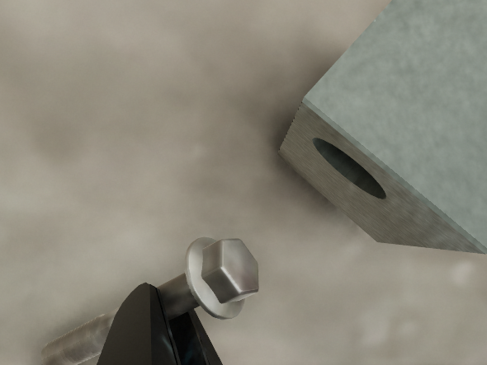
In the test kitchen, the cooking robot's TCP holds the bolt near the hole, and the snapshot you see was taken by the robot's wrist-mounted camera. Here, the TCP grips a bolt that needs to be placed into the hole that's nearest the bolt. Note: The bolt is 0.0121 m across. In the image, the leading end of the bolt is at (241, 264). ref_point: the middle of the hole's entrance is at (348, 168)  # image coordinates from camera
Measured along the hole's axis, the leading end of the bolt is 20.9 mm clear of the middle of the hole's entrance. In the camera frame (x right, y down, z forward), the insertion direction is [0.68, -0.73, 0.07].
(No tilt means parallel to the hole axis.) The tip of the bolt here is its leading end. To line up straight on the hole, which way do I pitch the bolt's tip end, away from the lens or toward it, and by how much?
Away from the lens, 32°
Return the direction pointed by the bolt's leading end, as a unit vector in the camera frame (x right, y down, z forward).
[0.70, -0.50, -0.52]
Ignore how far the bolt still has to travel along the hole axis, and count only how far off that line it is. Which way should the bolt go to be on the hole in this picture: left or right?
right
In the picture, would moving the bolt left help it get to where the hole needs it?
No
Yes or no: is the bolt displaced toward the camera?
Yes
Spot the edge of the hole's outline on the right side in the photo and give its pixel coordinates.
(385, 199)
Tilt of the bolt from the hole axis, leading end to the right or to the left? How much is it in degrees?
Right, 19 degrees
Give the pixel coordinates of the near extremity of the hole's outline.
(355, 160)
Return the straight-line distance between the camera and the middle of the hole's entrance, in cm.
8.1 cm
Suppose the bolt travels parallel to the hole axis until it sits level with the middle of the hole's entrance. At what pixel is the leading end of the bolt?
(339, 154)
